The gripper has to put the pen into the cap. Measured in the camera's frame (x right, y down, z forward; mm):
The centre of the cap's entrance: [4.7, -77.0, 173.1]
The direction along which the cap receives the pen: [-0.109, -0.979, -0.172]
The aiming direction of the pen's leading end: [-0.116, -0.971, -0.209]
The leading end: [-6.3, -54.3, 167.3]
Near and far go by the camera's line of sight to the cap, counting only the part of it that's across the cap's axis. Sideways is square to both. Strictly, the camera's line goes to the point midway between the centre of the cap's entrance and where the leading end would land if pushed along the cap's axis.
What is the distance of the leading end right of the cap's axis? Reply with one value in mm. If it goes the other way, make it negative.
-13.2

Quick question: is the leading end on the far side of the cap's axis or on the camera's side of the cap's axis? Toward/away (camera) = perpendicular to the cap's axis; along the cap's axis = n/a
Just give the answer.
camera's side

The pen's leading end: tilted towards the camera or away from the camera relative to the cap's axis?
towards

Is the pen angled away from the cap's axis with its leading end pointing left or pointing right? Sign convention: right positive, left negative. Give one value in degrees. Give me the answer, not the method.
0
